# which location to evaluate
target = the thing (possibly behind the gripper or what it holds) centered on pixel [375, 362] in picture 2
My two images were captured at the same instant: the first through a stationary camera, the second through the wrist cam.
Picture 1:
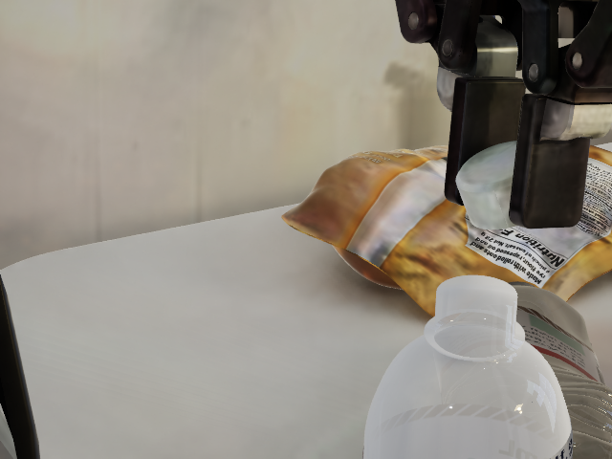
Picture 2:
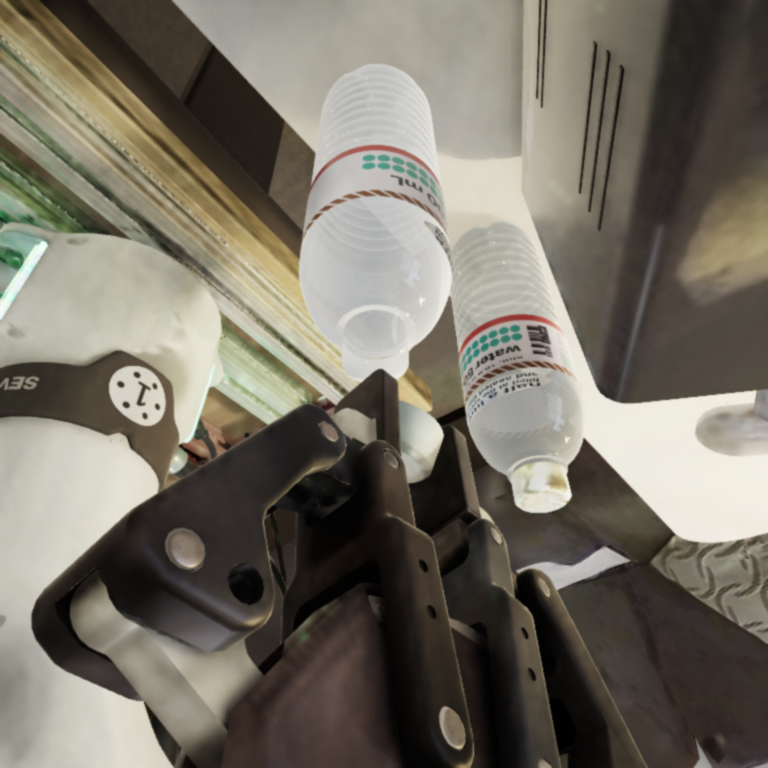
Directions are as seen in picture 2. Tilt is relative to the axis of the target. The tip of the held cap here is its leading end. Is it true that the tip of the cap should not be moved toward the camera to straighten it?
Yes
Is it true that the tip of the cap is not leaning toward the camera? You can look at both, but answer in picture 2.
No
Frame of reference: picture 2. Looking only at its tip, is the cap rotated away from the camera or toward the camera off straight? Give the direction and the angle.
Toward the camera, 5°
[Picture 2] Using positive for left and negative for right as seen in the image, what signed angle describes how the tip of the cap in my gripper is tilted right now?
-21°
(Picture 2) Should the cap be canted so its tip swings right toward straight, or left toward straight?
Left
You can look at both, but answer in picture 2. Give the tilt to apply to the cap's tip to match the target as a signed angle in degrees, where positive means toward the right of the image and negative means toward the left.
-21°
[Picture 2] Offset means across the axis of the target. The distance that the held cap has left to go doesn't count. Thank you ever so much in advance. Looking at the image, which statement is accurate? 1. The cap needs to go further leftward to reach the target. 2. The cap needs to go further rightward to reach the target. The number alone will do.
1
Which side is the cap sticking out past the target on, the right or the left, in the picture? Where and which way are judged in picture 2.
right
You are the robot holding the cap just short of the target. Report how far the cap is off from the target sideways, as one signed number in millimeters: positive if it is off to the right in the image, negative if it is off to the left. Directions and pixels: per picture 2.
+8.7 mm
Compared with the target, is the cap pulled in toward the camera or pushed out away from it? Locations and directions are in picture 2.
Pulled in
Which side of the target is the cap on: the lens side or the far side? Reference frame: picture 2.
the lens side
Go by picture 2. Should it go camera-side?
No.
